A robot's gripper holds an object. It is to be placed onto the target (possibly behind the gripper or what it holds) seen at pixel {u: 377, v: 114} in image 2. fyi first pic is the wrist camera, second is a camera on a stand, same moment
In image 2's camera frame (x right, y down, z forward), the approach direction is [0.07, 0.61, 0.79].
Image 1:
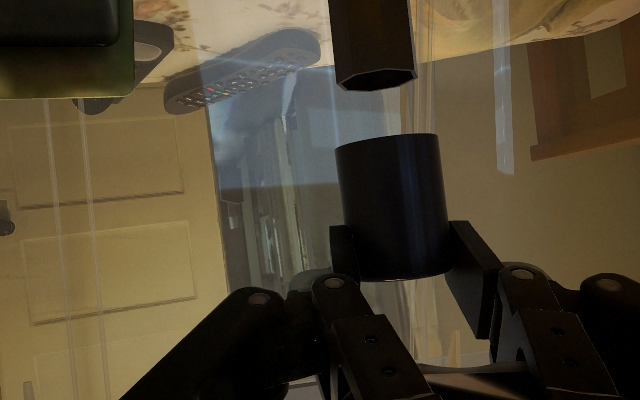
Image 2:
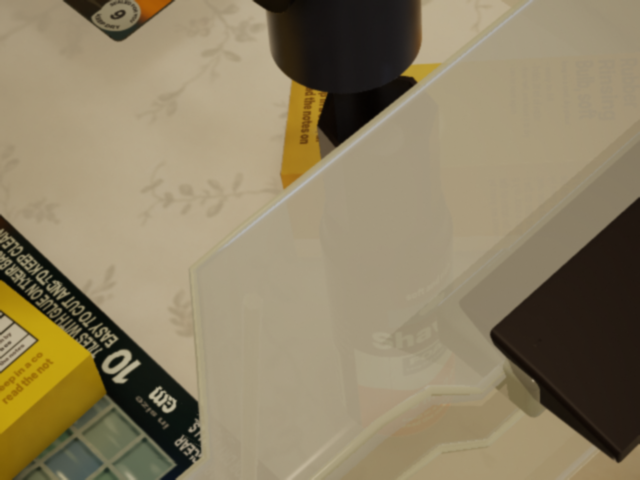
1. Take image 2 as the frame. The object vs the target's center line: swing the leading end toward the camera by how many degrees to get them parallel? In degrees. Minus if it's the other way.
-1
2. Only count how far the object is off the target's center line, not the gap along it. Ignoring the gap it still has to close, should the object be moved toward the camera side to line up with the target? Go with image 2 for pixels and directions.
Yes
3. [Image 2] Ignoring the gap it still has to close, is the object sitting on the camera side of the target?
No
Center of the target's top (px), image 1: (377, 81)
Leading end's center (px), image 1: (385, 143)
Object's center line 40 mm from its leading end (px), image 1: (400, 262)
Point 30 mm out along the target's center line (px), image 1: (387, 166)
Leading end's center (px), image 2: (345, 38)
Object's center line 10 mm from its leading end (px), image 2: (343, 5)
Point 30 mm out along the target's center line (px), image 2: (371, 23)
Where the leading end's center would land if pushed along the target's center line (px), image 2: (351, 106)
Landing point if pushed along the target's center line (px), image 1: (378, 75)
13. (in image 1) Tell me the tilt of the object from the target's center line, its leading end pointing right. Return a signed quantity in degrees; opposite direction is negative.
-1
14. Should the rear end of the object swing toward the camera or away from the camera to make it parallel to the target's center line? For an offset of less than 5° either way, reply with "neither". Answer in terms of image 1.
neither
